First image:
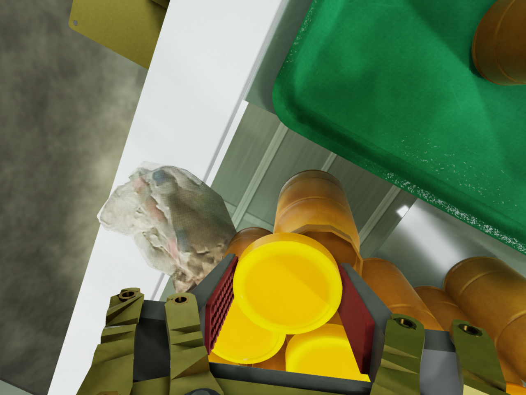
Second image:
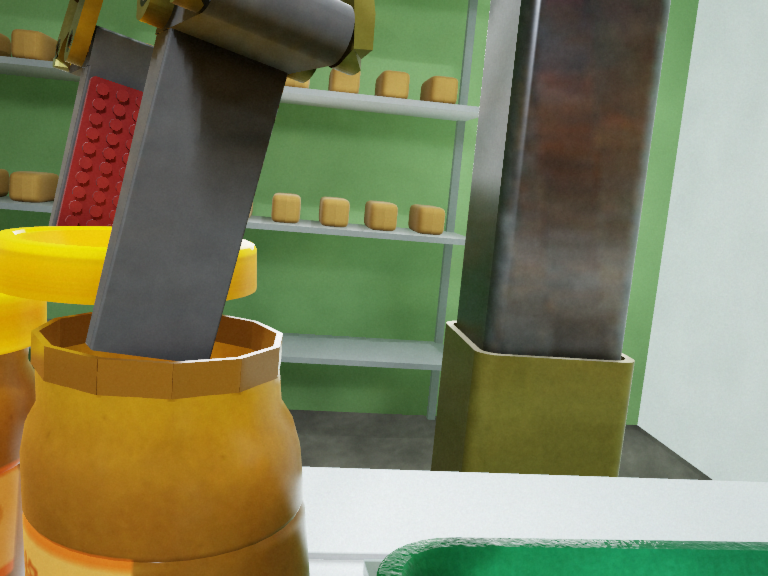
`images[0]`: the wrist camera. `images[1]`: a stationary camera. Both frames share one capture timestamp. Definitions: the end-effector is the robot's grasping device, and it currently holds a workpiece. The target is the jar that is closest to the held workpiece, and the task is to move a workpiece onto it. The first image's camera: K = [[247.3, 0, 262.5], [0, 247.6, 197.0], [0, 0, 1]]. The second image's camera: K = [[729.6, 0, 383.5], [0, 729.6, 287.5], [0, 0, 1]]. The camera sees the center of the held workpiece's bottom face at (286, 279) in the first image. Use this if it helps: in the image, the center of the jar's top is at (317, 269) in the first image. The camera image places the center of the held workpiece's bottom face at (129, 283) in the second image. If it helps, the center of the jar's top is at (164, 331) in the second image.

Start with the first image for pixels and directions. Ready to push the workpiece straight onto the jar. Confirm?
No. Move the workpiece 18.3 mm right and 0.5 mm to the near side. Then push it straight on.
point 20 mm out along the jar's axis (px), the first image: (321, 291)
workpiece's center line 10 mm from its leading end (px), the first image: (286, 291)
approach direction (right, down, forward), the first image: [0.10, -0.29, 0.95]
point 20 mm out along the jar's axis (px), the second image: (168, 240)
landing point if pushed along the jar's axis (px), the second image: (128, 315)
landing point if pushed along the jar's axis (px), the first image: (286, 271)
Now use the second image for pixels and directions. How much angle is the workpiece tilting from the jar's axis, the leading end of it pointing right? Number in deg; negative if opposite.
1
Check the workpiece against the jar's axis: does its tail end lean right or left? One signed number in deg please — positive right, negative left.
-1
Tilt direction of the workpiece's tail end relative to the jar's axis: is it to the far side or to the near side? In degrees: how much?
0°
